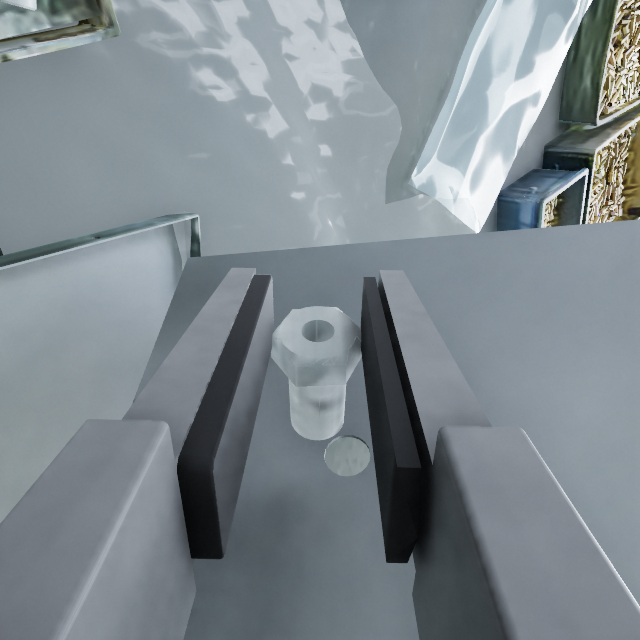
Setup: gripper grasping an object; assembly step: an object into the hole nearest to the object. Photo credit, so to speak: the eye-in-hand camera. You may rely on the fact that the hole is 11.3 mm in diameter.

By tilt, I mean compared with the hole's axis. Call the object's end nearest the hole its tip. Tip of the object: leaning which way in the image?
Left

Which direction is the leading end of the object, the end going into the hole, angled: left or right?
left

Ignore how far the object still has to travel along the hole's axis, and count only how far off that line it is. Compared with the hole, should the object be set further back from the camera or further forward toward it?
Further back

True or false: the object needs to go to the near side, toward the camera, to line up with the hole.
False

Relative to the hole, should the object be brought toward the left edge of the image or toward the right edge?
It should be brought toward the right edge.

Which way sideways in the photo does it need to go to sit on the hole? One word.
right
